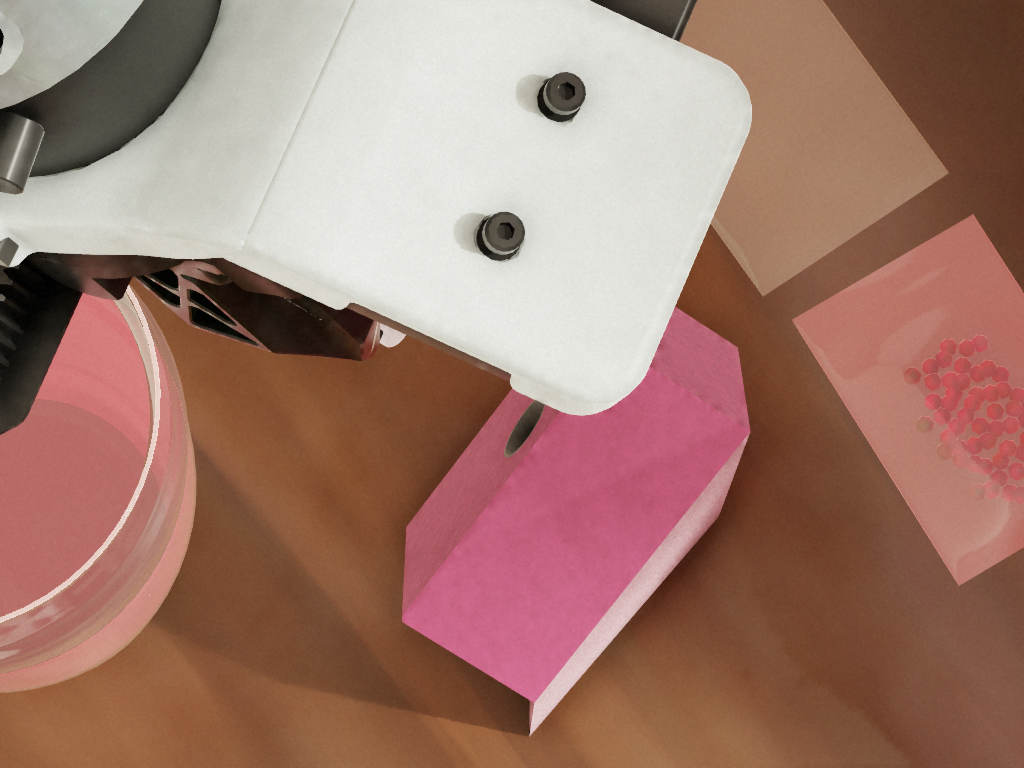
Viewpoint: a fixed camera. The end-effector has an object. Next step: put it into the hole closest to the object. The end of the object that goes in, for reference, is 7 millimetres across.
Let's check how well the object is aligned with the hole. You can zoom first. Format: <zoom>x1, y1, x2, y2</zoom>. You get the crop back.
<zoom>360, 230, 650, 520</zoom>
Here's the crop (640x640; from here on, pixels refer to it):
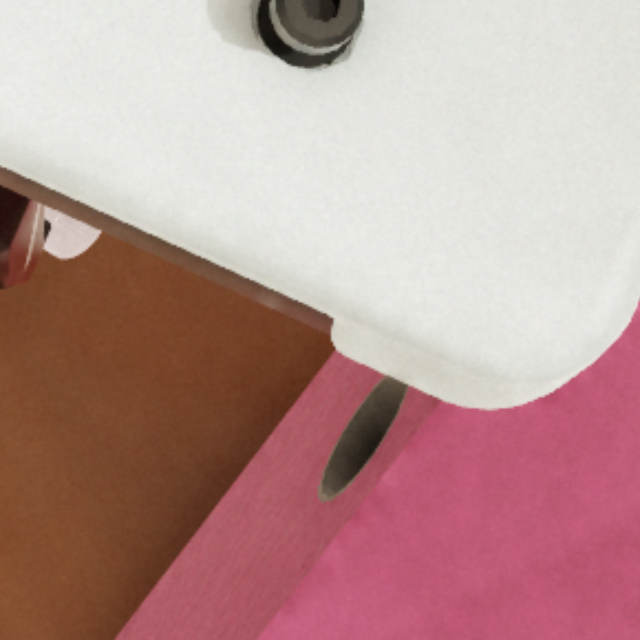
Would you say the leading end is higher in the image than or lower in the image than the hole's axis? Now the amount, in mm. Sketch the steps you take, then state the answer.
Leading end at (85, 227), hole at (364, 432)
Gap along the axis ≈ 25.1 mm
Pushed straight in, it lands at (364, 404)
Its miss has a component of 23.6 px up in the image
Scale that way ≈ 13.46 px/mm
Offset = 23.6 / 13.46 = 1.8 mm
Answer: 1.8 mm higher
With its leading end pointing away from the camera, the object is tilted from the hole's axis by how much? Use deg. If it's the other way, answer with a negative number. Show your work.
If it were straight, the object would be seen about 78° from end-on
It's seen about 63° from end-on
Its tail end leans 78 - 63 = 15° closer to the camera, so its leading end points farther from the camera
Answer: 15
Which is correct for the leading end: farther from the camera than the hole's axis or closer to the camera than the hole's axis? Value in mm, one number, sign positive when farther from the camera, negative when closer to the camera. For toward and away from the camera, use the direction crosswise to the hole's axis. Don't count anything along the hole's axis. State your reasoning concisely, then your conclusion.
Leading end at (85, 227), hole at (364, 432)
Gap along the axis ≈ 25.1 mm
Pushed straight in, it lands at (364, 404)
Its miss has a component of 15.2 px farther from the camera
Scale that way ≈ 3.26 px/mm
Offset = 15.2 / 3.26 = 4.7 mm
Answer: 4.7
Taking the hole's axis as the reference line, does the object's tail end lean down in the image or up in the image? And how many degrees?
3° up
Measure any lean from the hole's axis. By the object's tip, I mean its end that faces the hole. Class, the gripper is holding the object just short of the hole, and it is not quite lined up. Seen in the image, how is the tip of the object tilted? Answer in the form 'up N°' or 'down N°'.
down 3°
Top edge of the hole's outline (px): (405, 368)
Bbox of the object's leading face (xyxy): [56, 191, 114, 263]
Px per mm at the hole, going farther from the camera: 3.3
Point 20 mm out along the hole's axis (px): (141, 291)
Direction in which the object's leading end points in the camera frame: [0.71, 0.51, 0.48]
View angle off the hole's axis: 76°
